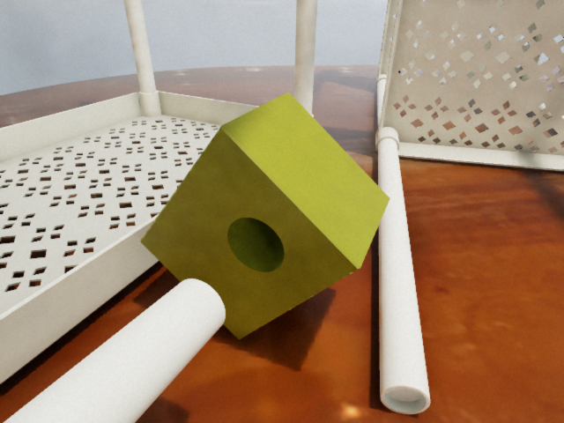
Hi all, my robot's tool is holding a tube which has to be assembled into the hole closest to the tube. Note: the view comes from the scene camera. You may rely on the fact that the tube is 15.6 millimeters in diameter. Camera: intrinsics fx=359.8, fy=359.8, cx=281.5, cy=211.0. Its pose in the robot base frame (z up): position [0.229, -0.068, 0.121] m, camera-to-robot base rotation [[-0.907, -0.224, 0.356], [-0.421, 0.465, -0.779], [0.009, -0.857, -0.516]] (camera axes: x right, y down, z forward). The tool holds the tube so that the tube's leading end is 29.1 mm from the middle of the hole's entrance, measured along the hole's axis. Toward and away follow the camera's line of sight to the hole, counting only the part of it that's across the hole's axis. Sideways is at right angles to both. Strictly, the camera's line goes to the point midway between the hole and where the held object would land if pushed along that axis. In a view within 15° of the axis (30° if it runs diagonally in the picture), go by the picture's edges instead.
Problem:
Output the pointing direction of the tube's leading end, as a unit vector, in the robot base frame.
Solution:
[0.01, -0.99, -0.14]
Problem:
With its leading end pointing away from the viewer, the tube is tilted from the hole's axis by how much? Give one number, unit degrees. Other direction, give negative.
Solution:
7
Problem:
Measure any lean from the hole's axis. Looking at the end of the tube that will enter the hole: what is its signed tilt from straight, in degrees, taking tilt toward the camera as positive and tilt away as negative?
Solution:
-7°
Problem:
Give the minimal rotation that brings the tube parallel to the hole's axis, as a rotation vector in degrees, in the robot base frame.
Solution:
[-8, 0, -1]
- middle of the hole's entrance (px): x=254, y=245
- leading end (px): x=200, y=304
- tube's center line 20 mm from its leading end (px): x=145, y=356
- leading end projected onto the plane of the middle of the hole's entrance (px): x=253, y=245
